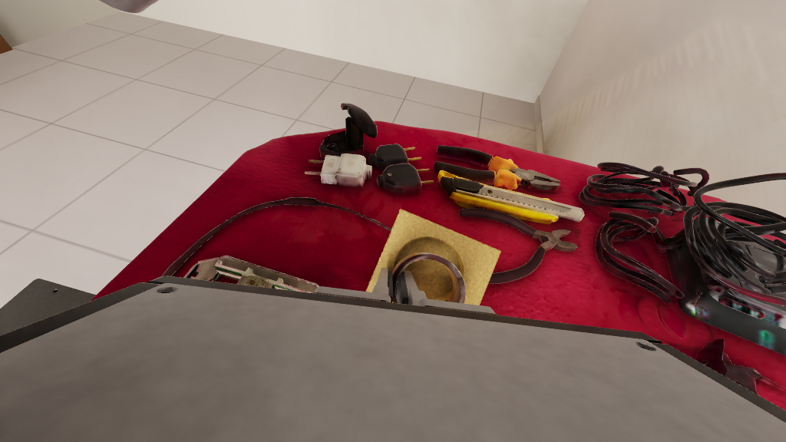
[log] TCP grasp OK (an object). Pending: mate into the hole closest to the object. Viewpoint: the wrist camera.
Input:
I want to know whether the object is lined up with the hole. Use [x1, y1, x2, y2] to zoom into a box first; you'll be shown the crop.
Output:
[320, 200, 480, 360]
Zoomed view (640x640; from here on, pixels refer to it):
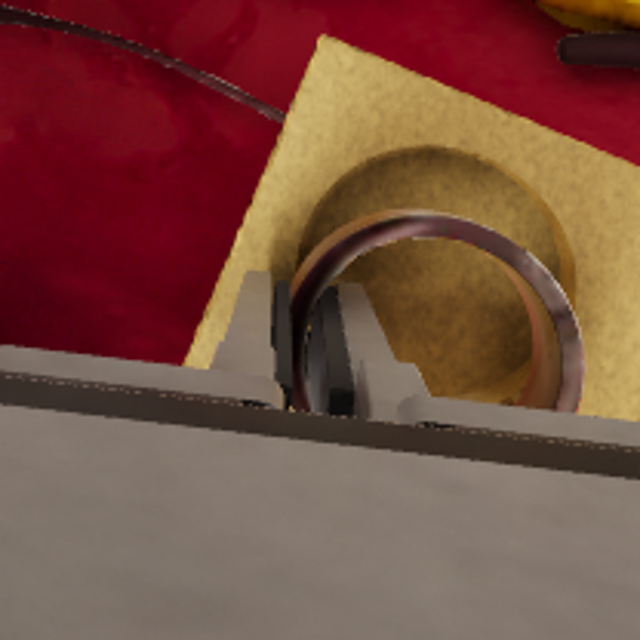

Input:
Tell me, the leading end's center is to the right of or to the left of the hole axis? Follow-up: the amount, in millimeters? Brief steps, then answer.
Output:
Leading end at (418, 339), hole at (436, 279)
Gap along the axis ≈ 3.1 mm
Pushed straight in, it lands at (415, 336)
Its miss has a component of 21.3 px left
Scale that way ≈ 6.1 px/mm
Offset = 21.3 / 6.1 = 3.5 mm
Answer: 3.5 mm left

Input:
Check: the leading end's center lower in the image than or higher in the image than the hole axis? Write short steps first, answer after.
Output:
Leading end at (418, 339), hole at (436, 279)
Gap along the axis ≈ 3.1 mm
Pushed straight in, it lands at (415, 336)
Its miss has a component of 56.6 px toward the bottom of the picture
Scale that way ≈ 6.16 px/mm
Offset = 56.6 / 6.16 = 9.2 mm
Answer: Lower

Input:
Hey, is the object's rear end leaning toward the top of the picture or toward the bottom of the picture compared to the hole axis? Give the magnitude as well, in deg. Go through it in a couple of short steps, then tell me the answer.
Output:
Leading end at (418, 339)
10 mm back along its center line: (427, 351)
If it were straight, that would be at (426, 351)
The difference has a component of 0.1 px toward the bottom of the picture
At about 6.63 px/mm, that's 0.1 / 6.63 = 0.0 mm
Its rear end leans asin(0.0 / 10) = 0° that way
Answer: 0°

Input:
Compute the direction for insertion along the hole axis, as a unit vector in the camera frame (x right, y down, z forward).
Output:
[-0.02, 0.04, 1.00]

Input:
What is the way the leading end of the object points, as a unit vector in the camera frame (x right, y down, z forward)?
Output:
[-0.03, 0.03, 1.00]
